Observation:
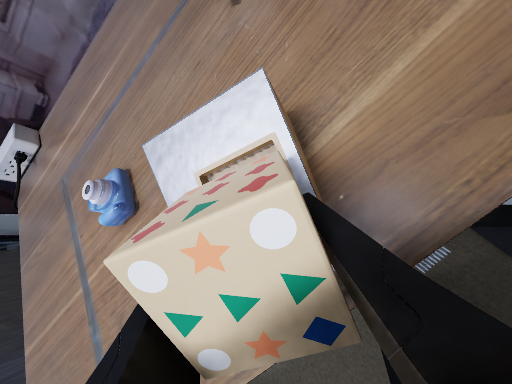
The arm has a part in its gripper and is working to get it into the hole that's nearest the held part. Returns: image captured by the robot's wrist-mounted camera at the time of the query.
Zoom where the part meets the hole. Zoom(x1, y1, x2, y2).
zoom(100, 74, 410, 384)
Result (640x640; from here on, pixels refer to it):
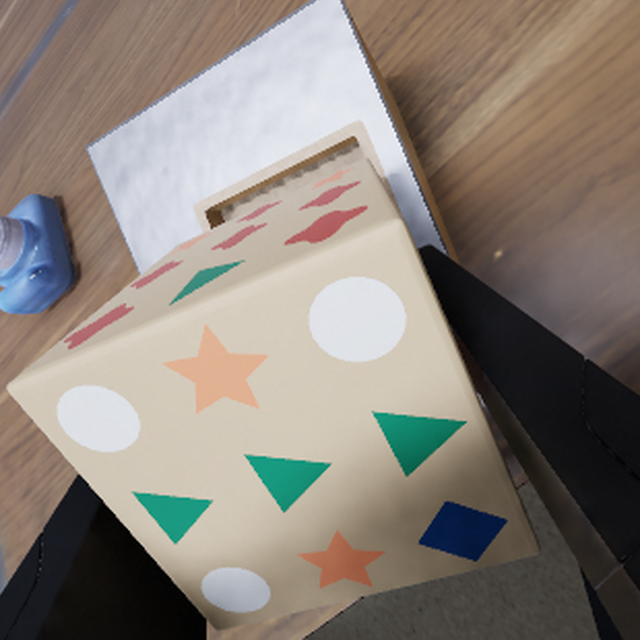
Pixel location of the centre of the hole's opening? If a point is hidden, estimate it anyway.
[309, 258]
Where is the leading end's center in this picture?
[314, 293]
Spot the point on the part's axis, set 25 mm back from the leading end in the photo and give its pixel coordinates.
[306, 345]
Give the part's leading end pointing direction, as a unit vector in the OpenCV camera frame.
[0.05, -0.33, 0.94]
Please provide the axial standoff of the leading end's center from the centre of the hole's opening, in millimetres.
17.4 mm
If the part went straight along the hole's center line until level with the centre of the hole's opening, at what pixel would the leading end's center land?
[330, 279]
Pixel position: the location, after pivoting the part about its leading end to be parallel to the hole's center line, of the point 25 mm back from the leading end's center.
[279, 321]
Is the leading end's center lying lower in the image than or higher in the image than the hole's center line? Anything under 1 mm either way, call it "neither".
lower
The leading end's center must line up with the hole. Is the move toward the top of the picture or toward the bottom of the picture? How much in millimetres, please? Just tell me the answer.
up, 6.6 mm
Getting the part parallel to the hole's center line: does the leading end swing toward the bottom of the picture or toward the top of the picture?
down
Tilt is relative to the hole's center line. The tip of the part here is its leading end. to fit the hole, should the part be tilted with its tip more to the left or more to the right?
right
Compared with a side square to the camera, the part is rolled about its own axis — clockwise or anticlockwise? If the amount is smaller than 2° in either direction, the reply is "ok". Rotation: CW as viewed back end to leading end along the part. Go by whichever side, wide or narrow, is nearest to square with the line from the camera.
anticlockwise
